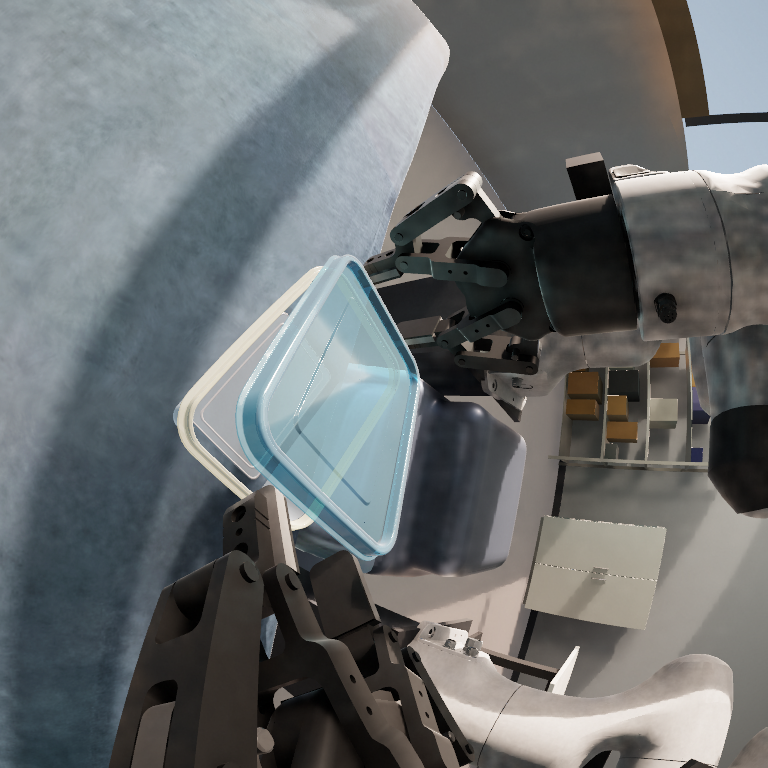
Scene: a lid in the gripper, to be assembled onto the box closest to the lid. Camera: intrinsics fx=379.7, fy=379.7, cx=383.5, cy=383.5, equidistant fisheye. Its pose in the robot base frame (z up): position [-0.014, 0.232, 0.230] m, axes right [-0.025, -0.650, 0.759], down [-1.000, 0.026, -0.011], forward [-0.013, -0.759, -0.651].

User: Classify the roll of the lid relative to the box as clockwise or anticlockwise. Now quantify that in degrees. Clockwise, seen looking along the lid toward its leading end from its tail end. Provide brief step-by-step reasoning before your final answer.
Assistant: Across its leading end, its midline runs from (293, 307) to (398, 457)
Matched to the box, that would run from (294, 306) to (398, 458)
So it's rolled about 1° anticlockwise
Final answer: anticlockwise, 1°
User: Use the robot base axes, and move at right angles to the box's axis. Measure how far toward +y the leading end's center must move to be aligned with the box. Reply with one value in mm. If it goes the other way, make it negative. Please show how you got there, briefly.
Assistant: Move toward the bottom of the picture ≈ 0.7 mm, along [-1.00, 0.05, 0.00]
Move further from the camera ≈ 0.7 mm, along [-0.05, -1.00, 0.00]
y: 0.7 × 0.05 + 0.7 × -1.0 = -0.7 mm
Final answer: -0.7
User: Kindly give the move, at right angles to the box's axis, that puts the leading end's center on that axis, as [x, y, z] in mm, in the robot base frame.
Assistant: [-0.7, -0.7, 0.0]
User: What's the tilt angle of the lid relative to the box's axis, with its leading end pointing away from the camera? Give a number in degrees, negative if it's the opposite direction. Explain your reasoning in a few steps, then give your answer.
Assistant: If it were straight, the lid would be seen about 45° from end-on
It's seen about 61° from end-on
Its tail end leans 61 - 45 = 16° further from the camera, so its leading end points nearer to the camera
Final answer: -16
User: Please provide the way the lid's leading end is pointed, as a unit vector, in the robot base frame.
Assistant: [-0.21, 0.26, -0.94]
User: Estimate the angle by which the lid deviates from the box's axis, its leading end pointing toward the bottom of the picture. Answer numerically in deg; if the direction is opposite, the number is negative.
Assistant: 13
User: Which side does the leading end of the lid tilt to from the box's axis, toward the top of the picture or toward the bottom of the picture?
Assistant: down
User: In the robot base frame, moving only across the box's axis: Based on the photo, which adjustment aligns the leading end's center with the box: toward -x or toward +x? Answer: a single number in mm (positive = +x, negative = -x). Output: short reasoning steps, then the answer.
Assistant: Move toward the bottom of the picture ≈ 0.7 mm, along [-1.00, 0.05, 0.00]
Move further from the camera ≈ 0.7 mm, along [-0.05, -1.00, 0.00]
x: 0.7 × -1.0 + 0.7 × -0.05 = -0.7 mm
Final answer: -0.7
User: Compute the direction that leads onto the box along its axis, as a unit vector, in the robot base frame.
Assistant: [0.00, 0.00, -1.00]
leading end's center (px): (353, 393)
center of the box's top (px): (316, 394)
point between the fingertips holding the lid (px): (299, 543)
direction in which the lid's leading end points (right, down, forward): [-0.88, 0.23, 0.42]
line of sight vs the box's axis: 39°
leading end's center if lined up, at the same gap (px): (354, 394)
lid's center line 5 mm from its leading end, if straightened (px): (360, 393)
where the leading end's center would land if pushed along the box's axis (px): (315, 393)
